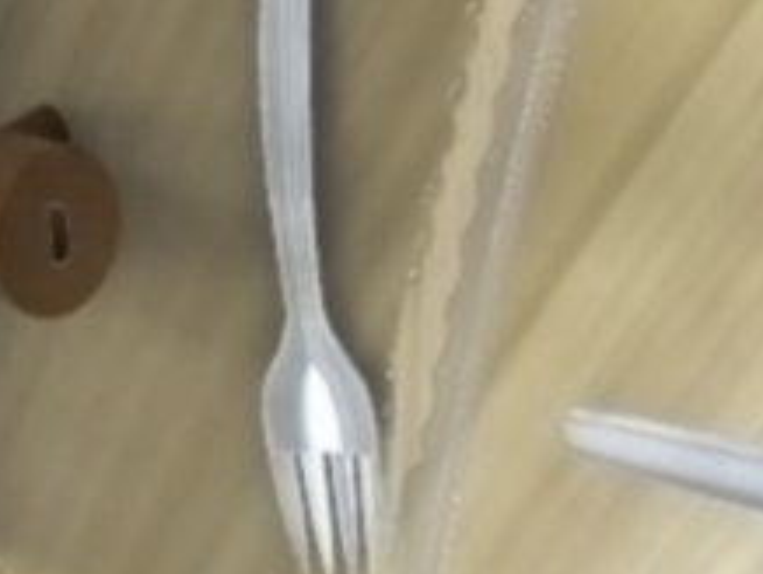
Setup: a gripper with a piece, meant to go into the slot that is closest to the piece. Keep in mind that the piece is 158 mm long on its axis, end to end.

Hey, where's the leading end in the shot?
(564, 428)

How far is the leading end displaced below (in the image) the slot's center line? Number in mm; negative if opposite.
8

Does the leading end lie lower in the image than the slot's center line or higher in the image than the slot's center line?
Lower

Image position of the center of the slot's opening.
(59, 233)

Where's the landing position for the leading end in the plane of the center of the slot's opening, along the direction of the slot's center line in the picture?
(80, 285)

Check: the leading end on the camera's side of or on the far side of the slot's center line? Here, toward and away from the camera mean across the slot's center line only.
Far side

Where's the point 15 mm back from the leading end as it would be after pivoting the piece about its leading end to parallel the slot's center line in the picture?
(651, 452)

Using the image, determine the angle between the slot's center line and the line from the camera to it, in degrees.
41

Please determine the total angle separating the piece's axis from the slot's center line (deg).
1
